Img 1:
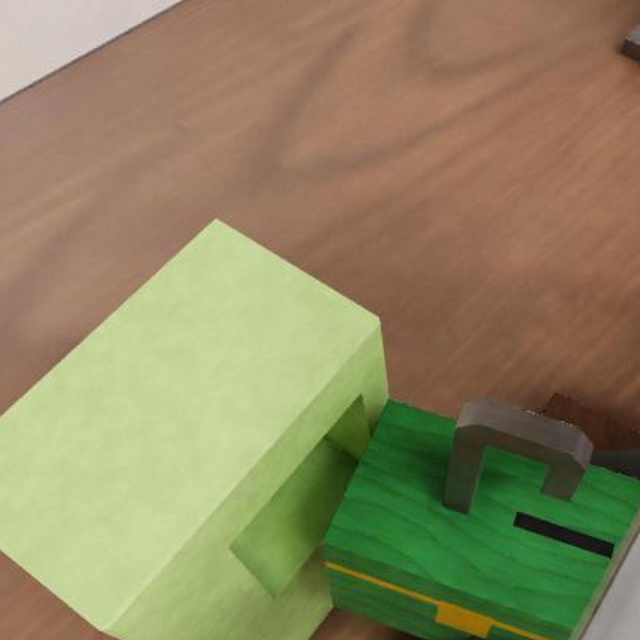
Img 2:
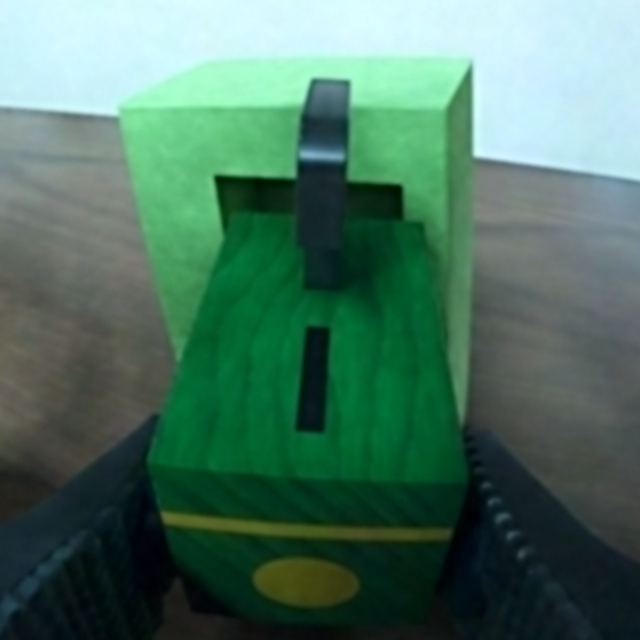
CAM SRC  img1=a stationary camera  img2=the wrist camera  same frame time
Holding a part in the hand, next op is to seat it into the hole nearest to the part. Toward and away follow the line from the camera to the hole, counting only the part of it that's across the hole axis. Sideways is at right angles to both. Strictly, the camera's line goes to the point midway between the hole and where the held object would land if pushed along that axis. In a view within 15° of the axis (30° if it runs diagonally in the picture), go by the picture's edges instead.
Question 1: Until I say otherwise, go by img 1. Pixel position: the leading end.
[358, 506]
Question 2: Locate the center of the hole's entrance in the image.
[314, 503]
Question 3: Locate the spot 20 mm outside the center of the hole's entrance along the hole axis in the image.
[395, 559]
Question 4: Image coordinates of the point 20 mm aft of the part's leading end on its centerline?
[452, 538]
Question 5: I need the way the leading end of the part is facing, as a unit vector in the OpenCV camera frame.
[-0.95, -0.31, 0.09]
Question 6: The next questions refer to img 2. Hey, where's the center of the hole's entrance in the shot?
[312, 271]
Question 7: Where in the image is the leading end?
[324, 299]
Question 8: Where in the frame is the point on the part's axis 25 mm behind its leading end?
[317, 396]
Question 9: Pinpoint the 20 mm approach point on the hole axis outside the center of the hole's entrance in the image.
[271, 332]
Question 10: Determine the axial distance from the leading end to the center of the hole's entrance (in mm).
7.2 mm
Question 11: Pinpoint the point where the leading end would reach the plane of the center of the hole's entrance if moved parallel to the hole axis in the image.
[337, 278]
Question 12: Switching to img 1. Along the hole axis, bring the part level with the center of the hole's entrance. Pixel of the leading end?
[330, 487]
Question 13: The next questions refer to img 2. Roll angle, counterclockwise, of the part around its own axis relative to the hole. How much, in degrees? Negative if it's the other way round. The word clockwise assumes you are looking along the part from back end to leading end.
-7
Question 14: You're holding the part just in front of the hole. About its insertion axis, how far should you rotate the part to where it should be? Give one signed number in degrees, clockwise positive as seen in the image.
-7°
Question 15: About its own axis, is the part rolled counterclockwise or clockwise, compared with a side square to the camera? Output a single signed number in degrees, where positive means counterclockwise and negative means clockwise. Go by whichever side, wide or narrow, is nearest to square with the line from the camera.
+2
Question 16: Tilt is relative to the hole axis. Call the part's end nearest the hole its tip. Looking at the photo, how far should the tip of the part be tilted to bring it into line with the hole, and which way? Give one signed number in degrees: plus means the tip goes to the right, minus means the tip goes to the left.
15°
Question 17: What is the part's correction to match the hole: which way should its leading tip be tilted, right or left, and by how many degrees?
Right, 15 degrees
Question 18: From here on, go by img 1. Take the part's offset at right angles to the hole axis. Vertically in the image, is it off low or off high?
High
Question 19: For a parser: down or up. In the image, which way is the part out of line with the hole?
up
